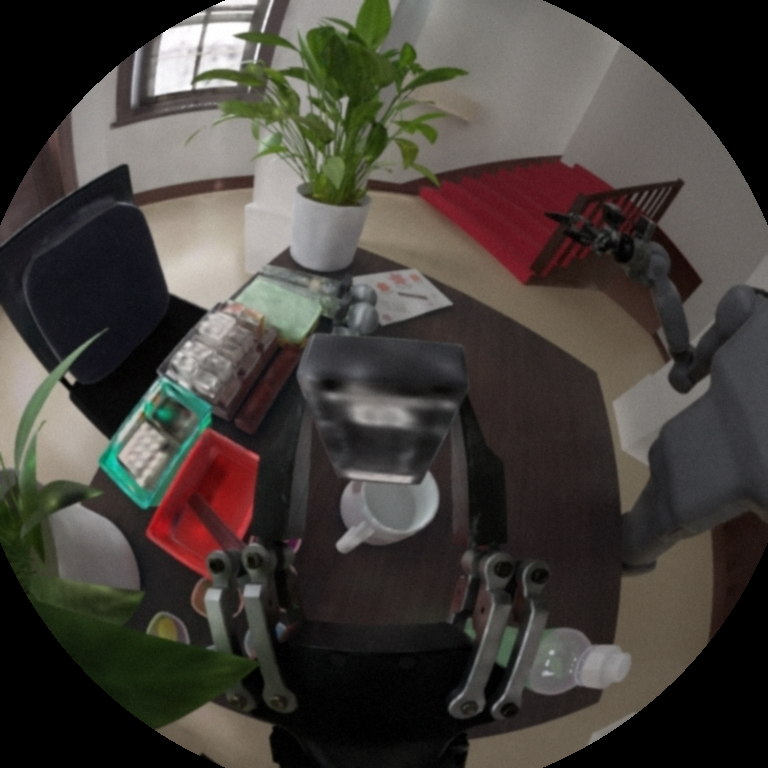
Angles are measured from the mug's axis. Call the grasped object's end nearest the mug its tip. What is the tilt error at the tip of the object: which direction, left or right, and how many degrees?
Right, 15.7°

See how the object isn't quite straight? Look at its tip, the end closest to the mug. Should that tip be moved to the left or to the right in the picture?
Left

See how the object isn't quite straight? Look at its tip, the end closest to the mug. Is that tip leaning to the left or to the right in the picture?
Right

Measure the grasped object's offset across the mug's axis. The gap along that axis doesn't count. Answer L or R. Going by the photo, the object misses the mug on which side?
L

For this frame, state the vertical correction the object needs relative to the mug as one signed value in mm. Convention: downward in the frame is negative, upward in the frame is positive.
+8.6 mm

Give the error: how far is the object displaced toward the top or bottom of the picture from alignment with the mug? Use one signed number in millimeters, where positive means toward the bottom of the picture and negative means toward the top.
+8.6 mm

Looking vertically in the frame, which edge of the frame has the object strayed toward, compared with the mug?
The bottom edge
